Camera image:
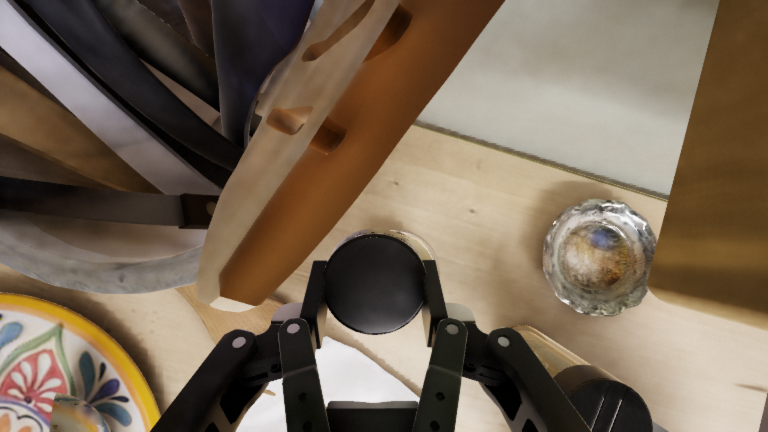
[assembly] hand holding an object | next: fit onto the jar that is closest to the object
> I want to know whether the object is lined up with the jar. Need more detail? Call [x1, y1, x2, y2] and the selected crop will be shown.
[220, 170, 470, 420]
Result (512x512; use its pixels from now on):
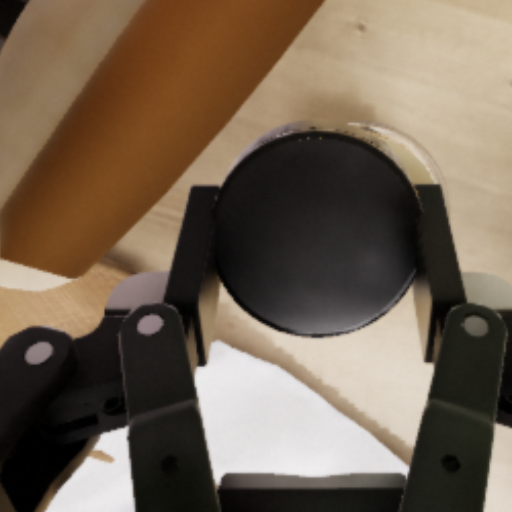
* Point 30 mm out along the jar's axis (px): (374, 231)
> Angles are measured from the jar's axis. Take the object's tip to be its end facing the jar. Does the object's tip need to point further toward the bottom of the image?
Yes
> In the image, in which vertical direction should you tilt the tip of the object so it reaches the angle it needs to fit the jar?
Down
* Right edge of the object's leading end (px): (419, 219)
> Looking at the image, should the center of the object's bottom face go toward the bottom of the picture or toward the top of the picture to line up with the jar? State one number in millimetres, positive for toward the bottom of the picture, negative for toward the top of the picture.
0
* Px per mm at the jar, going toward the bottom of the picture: 3.8
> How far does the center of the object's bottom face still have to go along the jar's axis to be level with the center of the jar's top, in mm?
Can't tell exactly from nearly end-on: roughly 7 to 27 mm. A look from the side would settle it.
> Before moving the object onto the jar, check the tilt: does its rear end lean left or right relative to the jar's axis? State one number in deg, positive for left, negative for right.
+1
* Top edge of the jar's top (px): (364, 125)
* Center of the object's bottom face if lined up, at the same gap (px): (367, 218)
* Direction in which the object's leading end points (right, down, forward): [-0.01, -0.15, 0.99]
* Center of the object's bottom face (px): (318, 219)
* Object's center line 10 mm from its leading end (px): (317, 233)
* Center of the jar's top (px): (364, 212)
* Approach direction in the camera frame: [-0.03, 0.03, 1.00]
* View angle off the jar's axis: 9°
